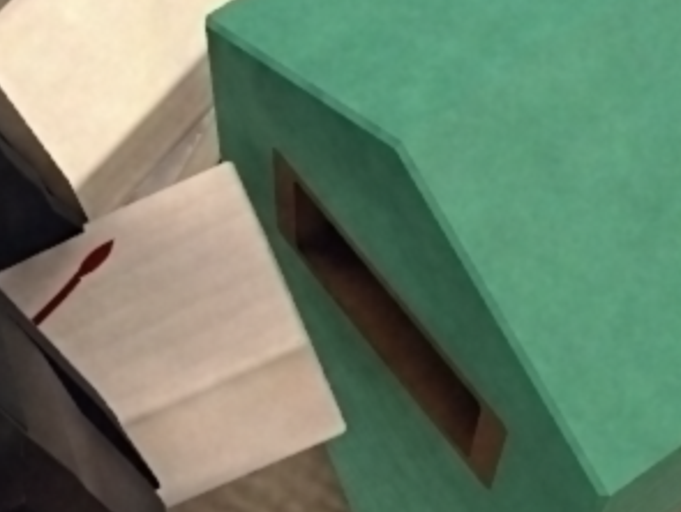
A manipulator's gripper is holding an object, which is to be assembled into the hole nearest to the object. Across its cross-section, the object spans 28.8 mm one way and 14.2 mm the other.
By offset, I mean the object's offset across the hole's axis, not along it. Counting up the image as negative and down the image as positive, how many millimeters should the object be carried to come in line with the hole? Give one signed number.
+7.5 mm
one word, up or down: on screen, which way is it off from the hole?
up
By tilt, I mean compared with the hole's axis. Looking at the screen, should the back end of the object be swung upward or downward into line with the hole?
downward
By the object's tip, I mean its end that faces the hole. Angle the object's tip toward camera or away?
away
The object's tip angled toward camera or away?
toward
